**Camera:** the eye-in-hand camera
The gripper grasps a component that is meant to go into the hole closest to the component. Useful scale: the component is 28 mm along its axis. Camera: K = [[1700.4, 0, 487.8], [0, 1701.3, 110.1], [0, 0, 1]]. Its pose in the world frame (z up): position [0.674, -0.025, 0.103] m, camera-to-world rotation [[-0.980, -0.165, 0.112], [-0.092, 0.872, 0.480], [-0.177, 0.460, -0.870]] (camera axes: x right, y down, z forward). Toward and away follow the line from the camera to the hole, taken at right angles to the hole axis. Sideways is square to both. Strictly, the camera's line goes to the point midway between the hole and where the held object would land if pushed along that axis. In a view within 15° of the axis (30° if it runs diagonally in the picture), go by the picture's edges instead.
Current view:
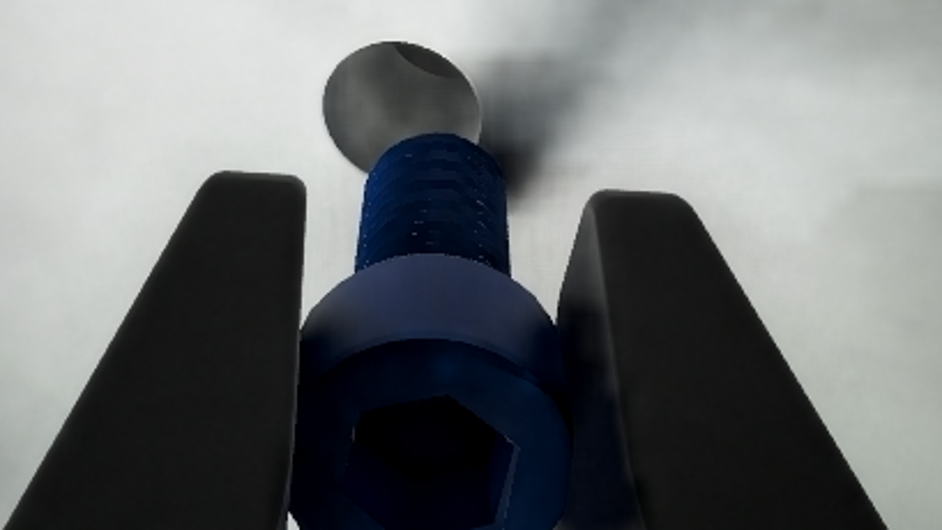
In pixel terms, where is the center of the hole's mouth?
(401, 115)
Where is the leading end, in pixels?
(435, 194)
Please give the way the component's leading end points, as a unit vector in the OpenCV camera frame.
[-0.02, -0.36, 0.93]
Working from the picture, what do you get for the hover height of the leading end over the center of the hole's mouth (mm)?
1 mm
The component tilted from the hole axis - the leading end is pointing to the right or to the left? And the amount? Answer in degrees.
Left, 8°
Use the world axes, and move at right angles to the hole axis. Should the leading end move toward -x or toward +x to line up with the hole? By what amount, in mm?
+x, 3 mm
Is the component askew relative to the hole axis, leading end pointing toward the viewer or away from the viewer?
Away
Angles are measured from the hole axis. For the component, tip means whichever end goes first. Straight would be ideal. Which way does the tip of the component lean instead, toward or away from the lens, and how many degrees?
Away from the lens, 10°
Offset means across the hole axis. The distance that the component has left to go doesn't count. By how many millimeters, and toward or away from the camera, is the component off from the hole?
3 mm away from the camera.
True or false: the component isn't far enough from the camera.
False
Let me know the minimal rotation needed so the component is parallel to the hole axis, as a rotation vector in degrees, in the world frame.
[-8, 10, 0]
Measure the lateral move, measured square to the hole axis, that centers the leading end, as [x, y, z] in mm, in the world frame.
[2.6, -4.0, 0.0]
